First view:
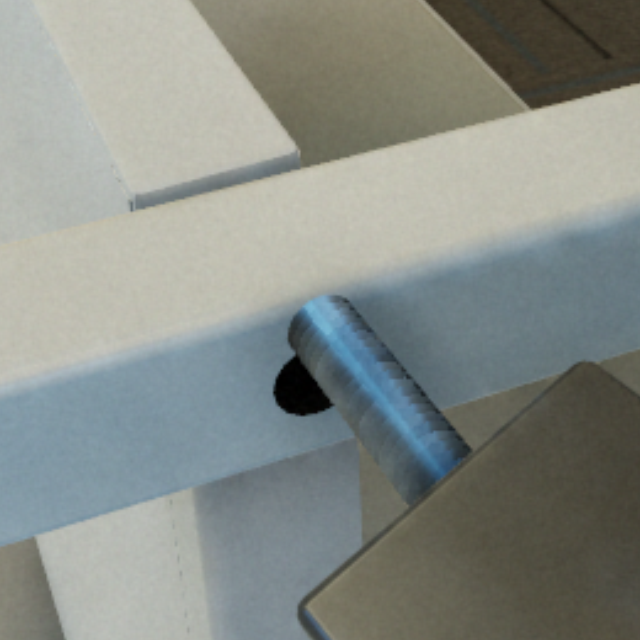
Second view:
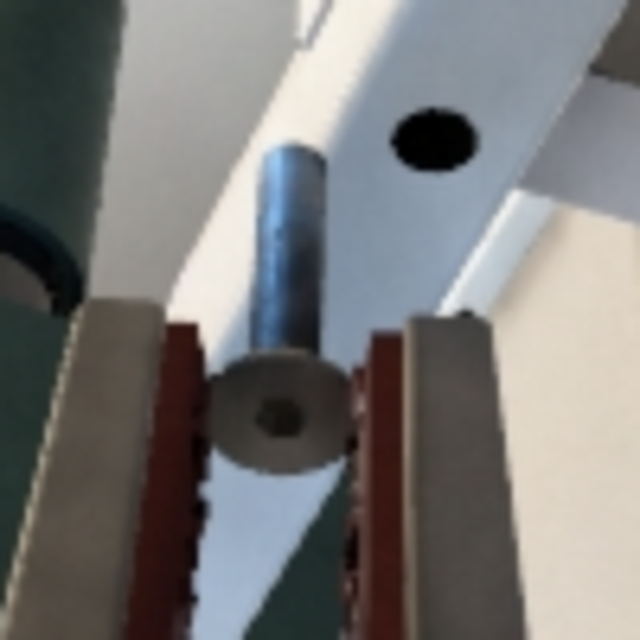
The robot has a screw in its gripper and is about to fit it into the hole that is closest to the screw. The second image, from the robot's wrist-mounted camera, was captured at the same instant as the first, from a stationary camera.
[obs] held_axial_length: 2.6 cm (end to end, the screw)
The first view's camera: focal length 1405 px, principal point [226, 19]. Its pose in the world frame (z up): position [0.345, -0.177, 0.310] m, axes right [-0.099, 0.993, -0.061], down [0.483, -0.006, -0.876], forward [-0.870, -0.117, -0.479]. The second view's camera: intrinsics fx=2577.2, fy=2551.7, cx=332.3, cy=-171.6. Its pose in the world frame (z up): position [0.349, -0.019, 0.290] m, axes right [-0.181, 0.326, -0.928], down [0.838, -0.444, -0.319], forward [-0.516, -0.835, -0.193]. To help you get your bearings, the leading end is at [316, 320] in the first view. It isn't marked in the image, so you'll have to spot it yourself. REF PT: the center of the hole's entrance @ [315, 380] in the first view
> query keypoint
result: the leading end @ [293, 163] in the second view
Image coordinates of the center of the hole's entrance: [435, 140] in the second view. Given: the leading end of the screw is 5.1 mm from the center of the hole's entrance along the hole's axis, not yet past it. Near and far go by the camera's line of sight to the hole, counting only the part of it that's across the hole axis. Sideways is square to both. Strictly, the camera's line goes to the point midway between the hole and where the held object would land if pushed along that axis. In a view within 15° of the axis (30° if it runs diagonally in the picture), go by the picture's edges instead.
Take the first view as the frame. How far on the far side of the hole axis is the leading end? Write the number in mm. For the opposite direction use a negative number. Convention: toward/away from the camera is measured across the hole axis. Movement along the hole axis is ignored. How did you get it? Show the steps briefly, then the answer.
The first view: leading end at [316, 320], hole at [315, 380]
The second view: leading end at [293, 163], hole at [435, 140]
Let g be the gap along the axis, d the offset away from the first view's camera, and s the offset to the right in the first view
s ≈ 2.2 mm
In the first view it looks -3.1 mm out along the axis: 0.73 g + 0.68 d - 0.01 s = -3.1
In the second view it looks -10.0 mm across the axis (right is positive): 1.0 d + 0.04 s = -10.0
Solving: g = 5.2 mm, d = -10.1 mm
Answer: -10.1
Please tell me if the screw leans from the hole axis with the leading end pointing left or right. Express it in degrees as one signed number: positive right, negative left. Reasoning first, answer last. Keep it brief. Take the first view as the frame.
Leading end at [316, 320]
10 mm back along its center line: [394, 419]
If it were straight, that would be at [383, 425]
The difference has a component of 12.8 px right
At about 17.1 px/mm, that's 12.8 / 17.1 = 0.7 mm
Its rear end leans asin(0.7 / 10) = 4° that way, so its leading end points left
Answer: -4
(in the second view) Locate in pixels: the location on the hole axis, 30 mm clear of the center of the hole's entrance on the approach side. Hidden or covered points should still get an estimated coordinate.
[439, 456]
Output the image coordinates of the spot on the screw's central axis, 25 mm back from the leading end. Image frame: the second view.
[282, 410]
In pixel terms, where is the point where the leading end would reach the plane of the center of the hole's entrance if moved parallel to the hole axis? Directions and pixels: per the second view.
[296, 115]
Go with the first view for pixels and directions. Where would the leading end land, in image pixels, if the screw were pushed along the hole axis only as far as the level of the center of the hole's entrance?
[287, 273]
